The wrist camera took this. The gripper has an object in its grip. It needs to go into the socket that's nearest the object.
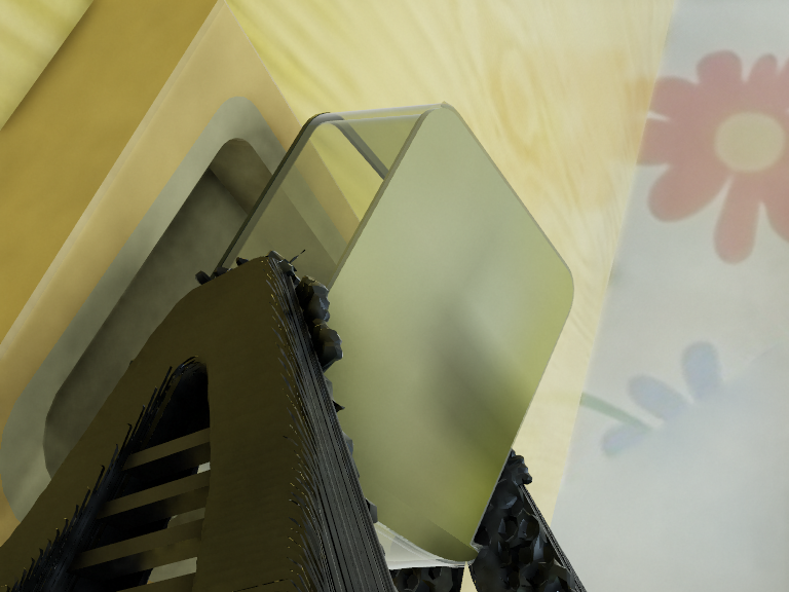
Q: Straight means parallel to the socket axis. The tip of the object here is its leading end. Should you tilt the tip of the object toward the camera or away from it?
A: toward
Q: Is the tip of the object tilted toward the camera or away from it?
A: away
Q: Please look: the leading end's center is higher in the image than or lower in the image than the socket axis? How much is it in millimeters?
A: 6.5 mm higher
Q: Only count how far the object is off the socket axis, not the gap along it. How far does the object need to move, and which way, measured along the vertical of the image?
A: 6.5 mm toward the bottom
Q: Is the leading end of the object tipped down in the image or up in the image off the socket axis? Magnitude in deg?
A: 0°
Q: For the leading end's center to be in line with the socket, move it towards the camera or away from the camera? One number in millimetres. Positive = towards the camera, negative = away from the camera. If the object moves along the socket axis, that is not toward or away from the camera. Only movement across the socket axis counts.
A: 0.5
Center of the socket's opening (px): (225, 360)
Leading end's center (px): (326, 345)
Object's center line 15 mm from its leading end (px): (394, 360)
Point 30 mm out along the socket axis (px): (382, 403)
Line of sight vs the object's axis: 42°
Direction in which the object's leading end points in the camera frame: [-0.72, -0.10, 0.69]
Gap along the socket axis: 17.6 mm
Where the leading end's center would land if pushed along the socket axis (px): (238, 323)
